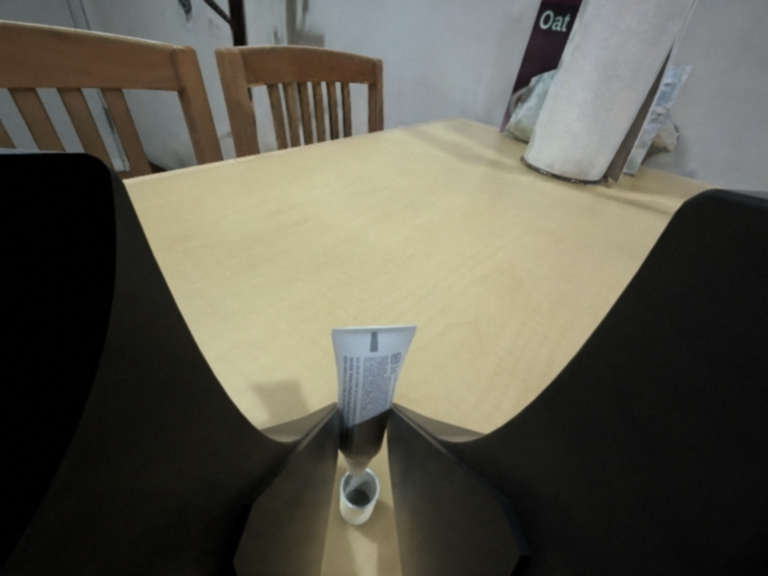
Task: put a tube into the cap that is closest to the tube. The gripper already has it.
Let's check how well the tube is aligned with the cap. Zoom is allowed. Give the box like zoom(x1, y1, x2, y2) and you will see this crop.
zoom(310, 400, 440, 530)
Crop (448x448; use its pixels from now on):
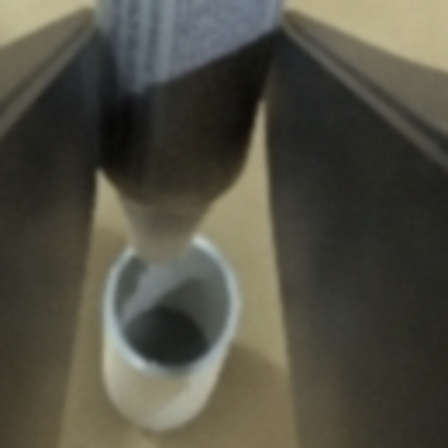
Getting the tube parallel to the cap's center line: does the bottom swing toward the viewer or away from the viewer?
Away
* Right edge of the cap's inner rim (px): (229, 312)
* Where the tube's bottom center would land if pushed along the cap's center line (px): (153, 275)
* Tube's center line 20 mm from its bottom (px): (177, 112)
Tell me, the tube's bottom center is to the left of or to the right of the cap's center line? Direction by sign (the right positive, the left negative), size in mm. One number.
-2.6
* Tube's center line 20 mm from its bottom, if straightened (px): (177, 146)
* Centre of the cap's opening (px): (172, 300)
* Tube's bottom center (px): (160, 239)
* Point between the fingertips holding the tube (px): (178, 45)
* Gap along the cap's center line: 9.0 mm
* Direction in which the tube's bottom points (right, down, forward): [-0.12, 0.88, 0.46]
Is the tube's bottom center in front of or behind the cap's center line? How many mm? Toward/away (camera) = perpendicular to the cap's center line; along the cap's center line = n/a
Behind, 2.1 mm
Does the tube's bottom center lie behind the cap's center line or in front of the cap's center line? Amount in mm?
Behind, 2.1 mm
